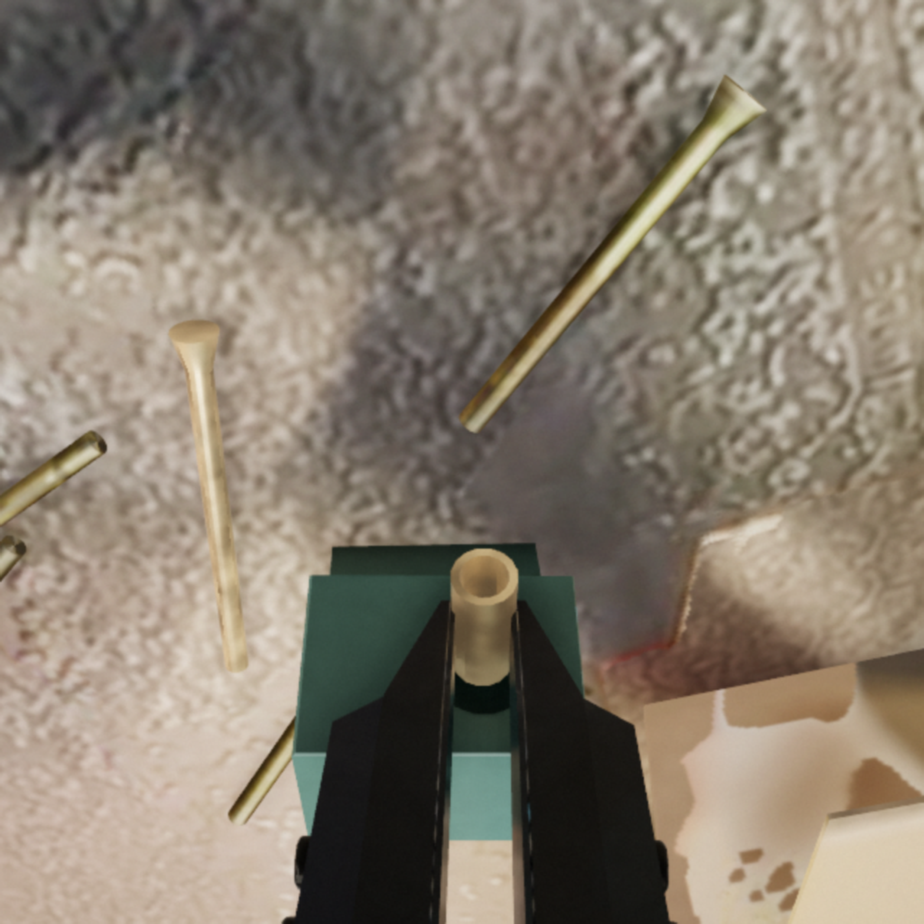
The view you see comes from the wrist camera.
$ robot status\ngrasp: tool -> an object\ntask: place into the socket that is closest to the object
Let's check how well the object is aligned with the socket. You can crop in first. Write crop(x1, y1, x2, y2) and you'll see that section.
crop(340, 450, 620, 730)
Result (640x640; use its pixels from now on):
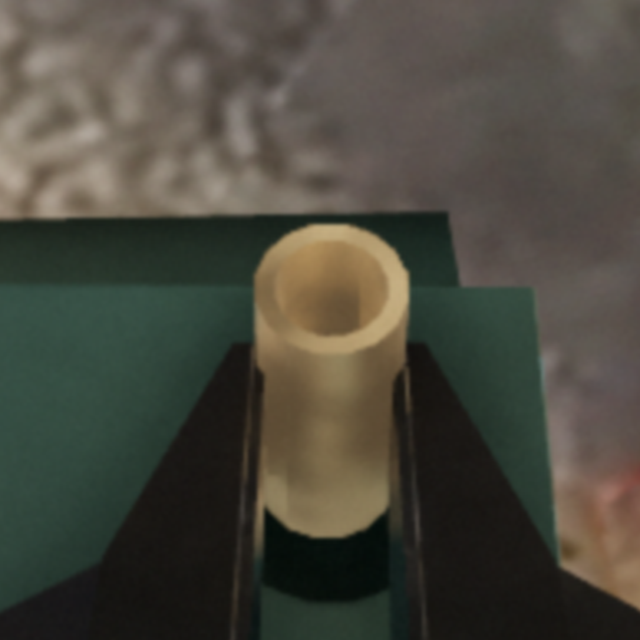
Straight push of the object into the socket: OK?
Not yet. Tilt the object's tail end 3 degrees further from the camera, pivoting on its leading end. Then push it straight in.
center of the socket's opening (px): (328, 500)
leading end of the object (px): (326, 475)
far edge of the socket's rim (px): (335, 403)
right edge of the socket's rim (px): (443, 508)
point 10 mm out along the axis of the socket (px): (334, 411)
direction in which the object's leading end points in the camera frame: [0.00, 0.63, 0.78]
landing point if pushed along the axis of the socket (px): (325, 498)
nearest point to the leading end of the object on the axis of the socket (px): (330, 477)
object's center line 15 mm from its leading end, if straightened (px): (336, 333)
